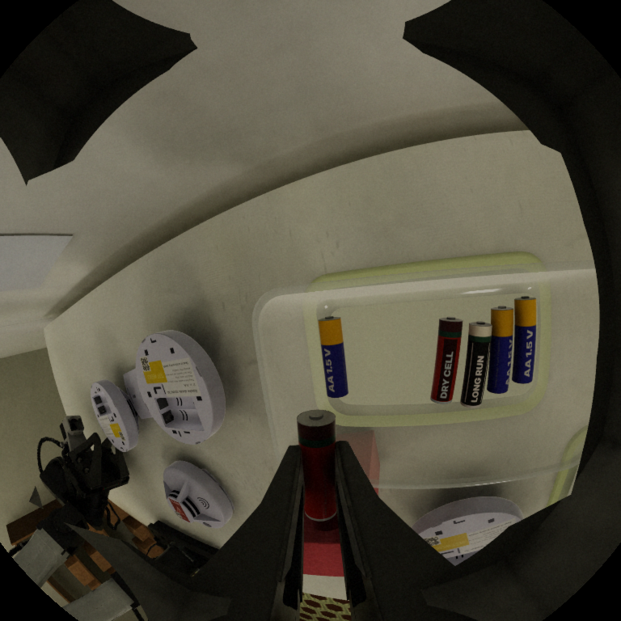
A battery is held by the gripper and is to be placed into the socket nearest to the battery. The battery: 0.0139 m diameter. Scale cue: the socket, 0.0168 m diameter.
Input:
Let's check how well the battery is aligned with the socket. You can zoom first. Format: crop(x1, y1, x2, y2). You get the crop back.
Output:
crop(220, 420, 390, 590)
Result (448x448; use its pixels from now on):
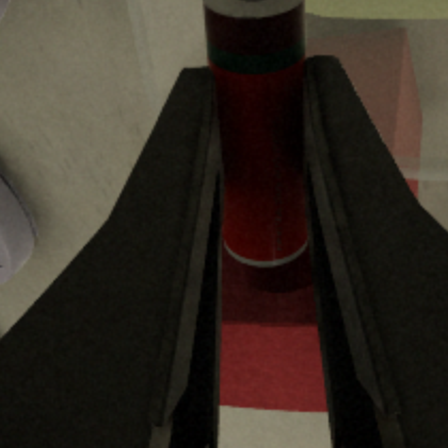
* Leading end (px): x=266, y=238
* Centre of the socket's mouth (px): x=287, y=259
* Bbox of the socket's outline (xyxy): [240, 227, 334, 292]
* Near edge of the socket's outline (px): x=298, y=290
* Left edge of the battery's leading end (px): x=224, y=245
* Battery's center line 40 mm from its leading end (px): x=256, y=48
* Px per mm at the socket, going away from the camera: 3.7
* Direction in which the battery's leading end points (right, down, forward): [0.05, 1.00, 0.06]
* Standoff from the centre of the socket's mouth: 9.2 mm
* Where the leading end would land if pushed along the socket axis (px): x=278, y=271
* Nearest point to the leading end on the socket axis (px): x=275, y=226
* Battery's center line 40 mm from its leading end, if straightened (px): x=203, y=51

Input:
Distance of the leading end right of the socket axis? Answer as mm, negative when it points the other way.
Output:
-2.2

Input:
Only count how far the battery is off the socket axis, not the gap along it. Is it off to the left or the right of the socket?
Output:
left

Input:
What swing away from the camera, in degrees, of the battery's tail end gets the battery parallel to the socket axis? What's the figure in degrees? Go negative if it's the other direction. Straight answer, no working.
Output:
3.1

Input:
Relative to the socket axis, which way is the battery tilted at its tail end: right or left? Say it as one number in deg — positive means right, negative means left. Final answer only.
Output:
10.5

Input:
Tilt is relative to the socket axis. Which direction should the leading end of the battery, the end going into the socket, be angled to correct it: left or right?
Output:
right

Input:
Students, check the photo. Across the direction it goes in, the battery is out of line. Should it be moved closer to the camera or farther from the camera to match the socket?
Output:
Farther
